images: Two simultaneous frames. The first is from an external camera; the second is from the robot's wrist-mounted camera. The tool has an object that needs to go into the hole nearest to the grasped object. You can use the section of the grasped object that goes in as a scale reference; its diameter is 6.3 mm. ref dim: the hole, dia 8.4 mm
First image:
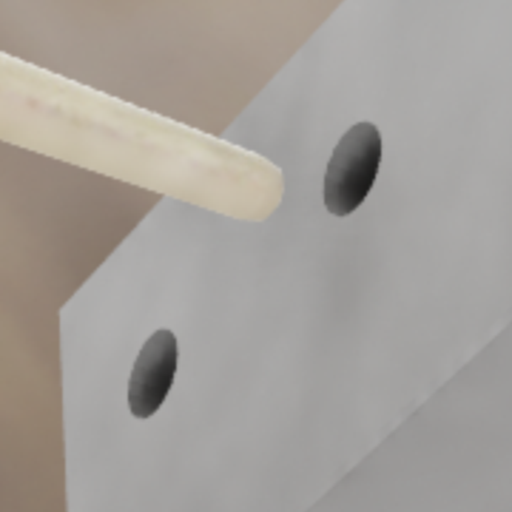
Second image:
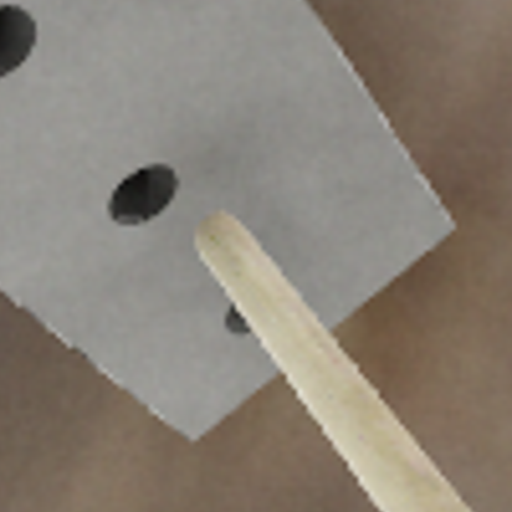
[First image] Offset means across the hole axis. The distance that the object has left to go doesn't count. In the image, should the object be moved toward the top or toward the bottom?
Top

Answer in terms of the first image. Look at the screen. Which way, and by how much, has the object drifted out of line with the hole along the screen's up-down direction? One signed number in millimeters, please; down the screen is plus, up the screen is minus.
+4.4 mm

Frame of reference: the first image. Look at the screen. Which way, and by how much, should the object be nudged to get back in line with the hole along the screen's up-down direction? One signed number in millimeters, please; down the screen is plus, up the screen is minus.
-4.4 mm

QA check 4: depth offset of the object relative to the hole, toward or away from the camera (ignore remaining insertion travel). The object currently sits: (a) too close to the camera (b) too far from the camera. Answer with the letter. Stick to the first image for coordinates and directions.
a

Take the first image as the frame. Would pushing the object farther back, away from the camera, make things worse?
No
